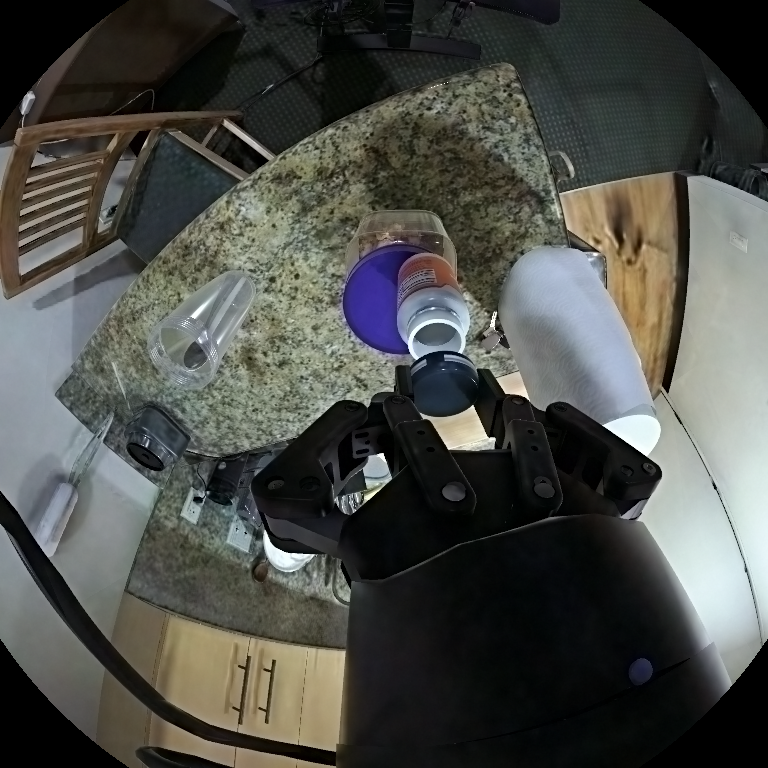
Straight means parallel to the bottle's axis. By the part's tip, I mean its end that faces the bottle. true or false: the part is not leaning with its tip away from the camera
true

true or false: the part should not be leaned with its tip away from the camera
false
